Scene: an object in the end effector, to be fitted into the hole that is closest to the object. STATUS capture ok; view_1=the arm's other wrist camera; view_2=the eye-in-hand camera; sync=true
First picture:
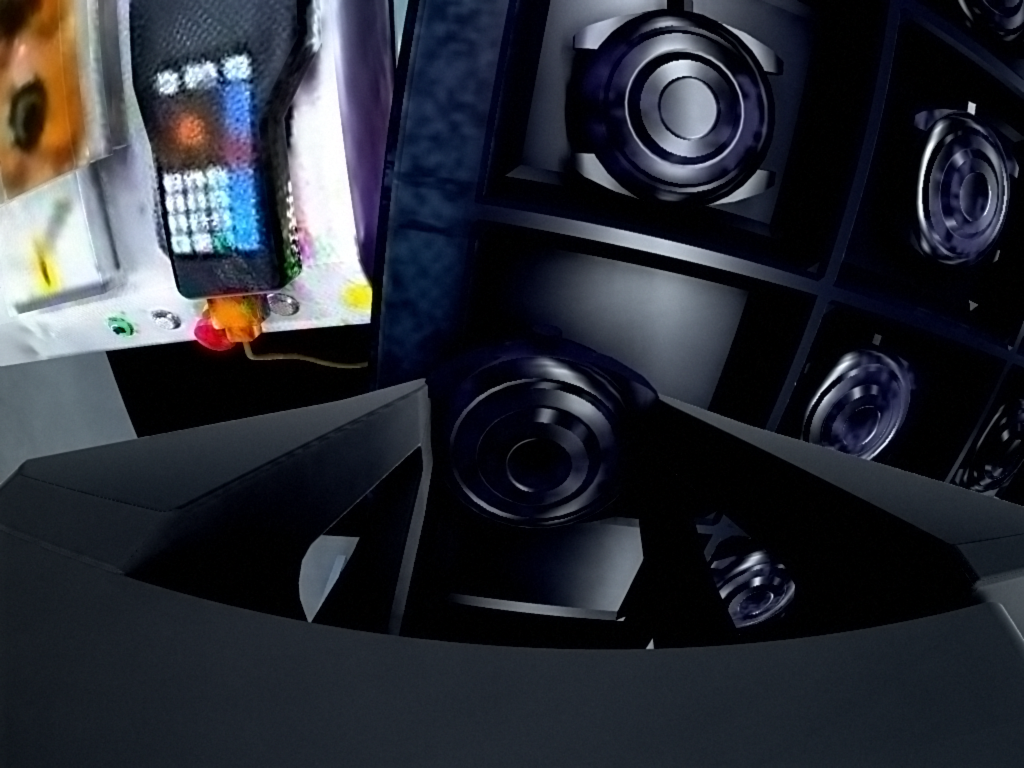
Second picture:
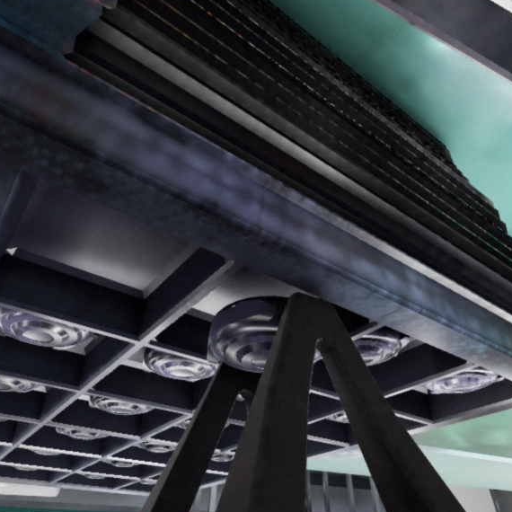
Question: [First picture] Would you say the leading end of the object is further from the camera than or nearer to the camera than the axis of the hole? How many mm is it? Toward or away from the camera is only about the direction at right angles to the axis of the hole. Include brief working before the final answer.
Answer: The first picture: leading end at (537, 426), hole at (621, 400)
The second picture: leading end at (269, 323), hole at (258, 333)
Let g be the gap along the axis, d the offset away from the first picture's camera, and s the offset to the right in the first picture
s ≈ -17.2 mm
In the first picture it looks 0.2 mm out along the axis: 0.52 g + 0.84 d + 0.13 s = 0.2
In the second picture it looks -3.2 mm out along the axis: 0.91 g - 0.1 d + 0.4 s = -3.2
Solving: g = 4.1 mm, d = 0.4 mm
Answer: Further, 0.4 mm

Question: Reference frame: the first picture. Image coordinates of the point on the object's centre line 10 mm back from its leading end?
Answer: (537, 457)

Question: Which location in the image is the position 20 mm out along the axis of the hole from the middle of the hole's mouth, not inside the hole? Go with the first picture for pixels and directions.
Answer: (638, 459)

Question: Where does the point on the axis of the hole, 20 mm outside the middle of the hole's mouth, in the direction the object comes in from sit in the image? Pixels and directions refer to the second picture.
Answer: (256, 391)

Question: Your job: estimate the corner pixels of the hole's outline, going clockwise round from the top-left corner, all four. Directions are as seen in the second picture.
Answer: (147, 343), (244, 266), (378, 323), (267, 377)

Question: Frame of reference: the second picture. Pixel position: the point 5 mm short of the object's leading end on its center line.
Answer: (269, 338)

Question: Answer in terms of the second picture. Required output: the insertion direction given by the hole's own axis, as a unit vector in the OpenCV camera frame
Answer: [0.00, -0.68, 0.73]

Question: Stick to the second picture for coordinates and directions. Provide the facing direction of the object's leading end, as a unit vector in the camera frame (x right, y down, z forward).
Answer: [-0.01, -0.67, 0.74]

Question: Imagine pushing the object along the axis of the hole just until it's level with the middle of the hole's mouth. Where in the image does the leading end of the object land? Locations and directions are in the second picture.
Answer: (270, 312)

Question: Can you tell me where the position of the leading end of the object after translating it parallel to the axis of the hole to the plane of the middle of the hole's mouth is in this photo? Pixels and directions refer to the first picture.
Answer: (537, 416)

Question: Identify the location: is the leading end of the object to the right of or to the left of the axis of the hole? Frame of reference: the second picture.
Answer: Right
